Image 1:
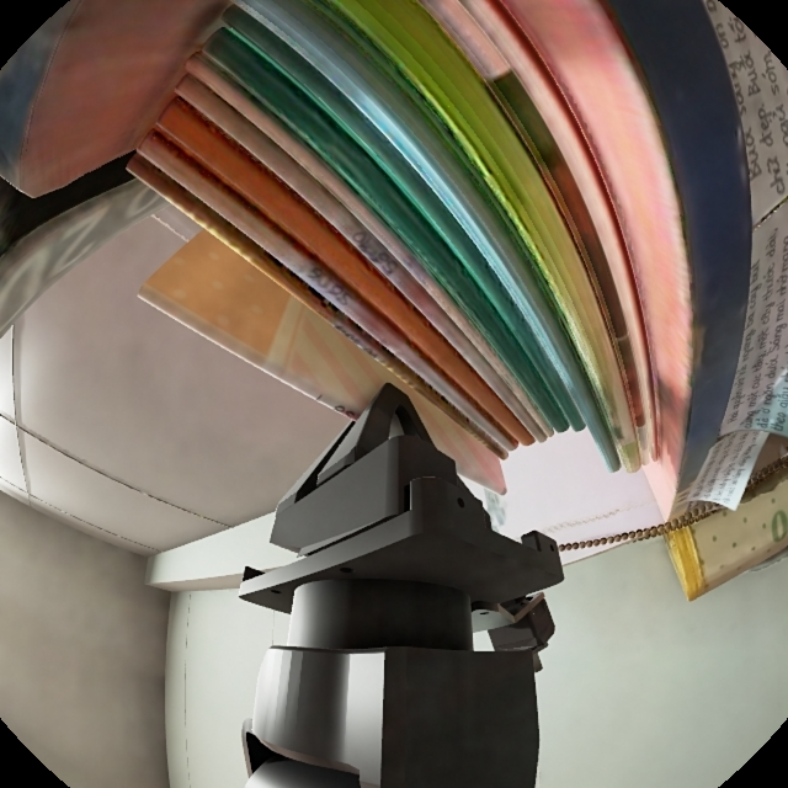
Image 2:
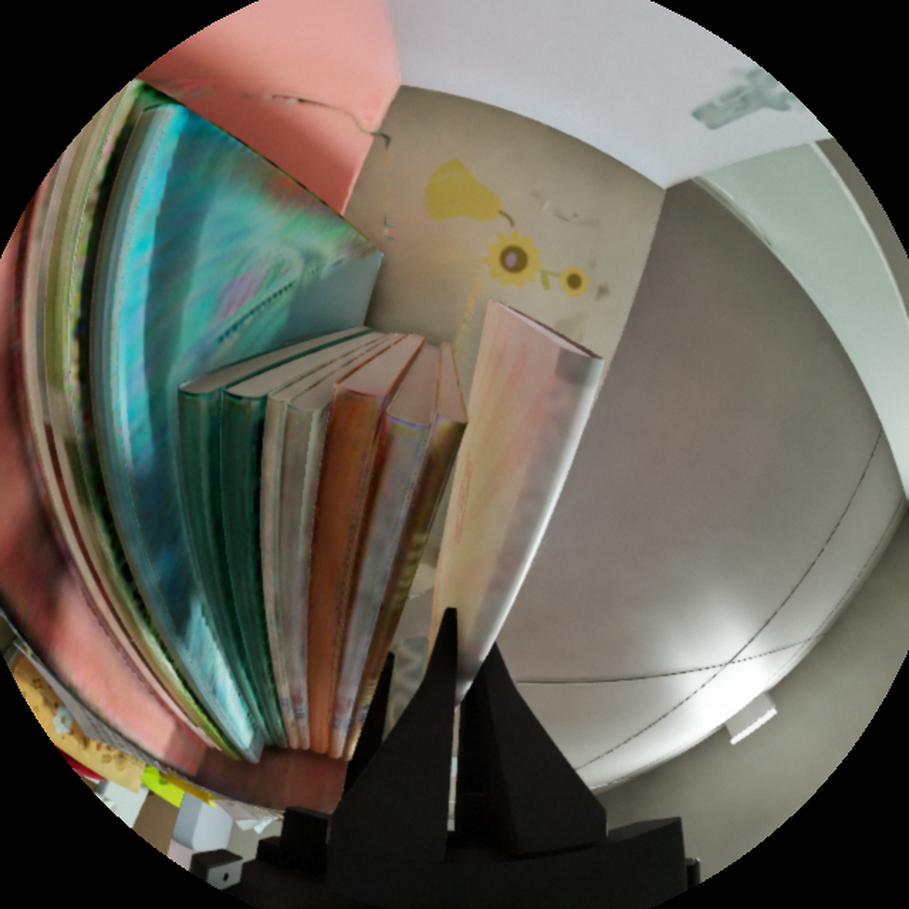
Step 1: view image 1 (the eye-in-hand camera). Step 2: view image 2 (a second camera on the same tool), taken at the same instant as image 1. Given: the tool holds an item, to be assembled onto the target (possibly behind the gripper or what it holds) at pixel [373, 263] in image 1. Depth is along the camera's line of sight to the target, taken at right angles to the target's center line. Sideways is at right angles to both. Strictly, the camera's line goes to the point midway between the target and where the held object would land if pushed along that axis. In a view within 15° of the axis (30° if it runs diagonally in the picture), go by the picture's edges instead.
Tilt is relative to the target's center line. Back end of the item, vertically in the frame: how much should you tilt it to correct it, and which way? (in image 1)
9°, up

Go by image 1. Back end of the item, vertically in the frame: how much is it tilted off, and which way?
9°, down

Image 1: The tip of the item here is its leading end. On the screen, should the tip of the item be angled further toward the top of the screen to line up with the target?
No

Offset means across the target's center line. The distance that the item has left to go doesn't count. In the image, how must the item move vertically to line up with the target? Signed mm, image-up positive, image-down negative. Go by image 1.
+26.0 mm

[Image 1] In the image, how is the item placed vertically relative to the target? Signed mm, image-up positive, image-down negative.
-26.0 mm

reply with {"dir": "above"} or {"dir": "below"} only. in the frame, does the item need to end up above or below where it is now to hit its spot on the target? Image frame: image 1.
{"dir": "above"}

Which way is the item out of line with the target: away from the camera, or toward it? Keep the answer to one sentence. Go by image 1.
It is out of line away from the camera.

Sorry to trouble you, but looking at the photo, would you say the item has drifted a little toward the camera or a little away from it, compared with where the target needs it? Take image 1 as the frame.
away

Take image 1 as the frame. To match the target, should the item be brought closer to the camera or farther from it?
Closer
